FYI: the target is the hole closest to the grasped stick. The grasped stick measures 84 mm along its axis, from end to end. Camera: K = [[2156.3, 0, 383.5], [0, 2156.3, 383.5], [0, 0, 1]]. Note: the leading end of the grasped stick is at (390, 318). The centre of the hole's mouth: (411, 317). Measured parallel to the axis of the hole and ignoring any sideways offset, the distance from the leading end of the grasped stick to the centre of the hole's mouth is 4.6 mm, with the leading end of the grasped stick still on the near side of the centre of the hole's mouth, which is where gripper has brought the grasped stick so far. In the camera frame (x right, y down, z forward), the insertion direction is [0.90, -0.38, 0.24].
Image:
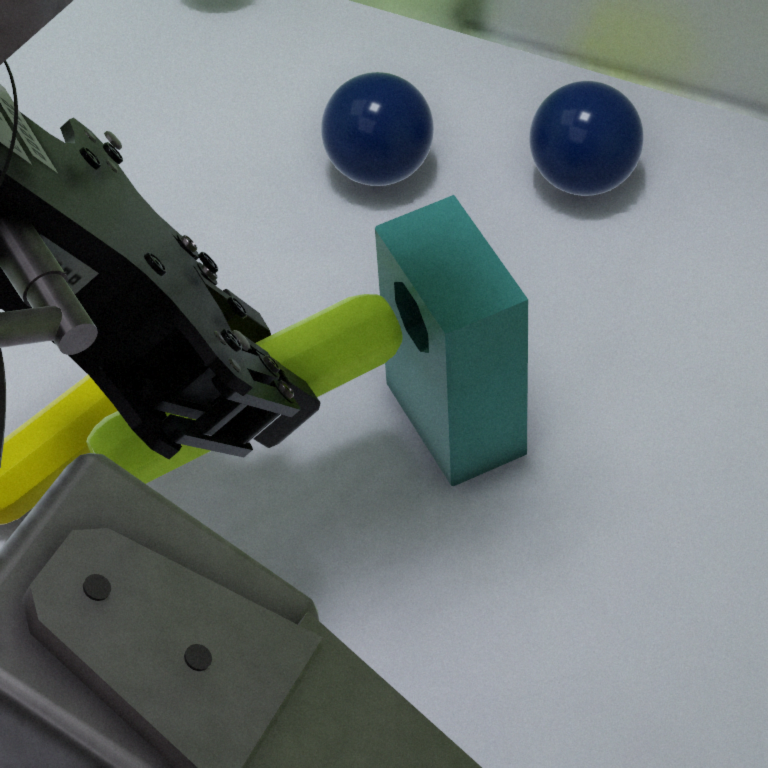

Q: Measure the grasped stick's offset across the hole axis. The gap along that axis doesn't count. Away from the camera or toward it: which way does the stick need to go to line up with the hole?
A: toward
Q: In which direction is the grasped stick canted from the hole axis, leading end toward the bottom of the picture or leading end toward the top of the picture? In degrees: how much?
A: Up, 4 deg
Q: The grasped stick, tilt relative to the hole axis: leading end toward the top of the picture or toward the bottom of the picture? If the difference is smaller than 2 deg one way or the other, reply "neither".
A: Up
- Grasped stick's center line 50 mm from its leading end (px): (219, 403)
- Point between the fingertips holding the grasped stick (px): (271, 384)
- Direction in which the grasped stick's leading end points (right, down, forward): [0.87, -0.44, 0.22]
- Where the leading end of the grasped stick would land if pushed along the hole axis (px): (406, 311)
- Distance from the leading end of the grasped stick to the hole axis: 3.2 mm
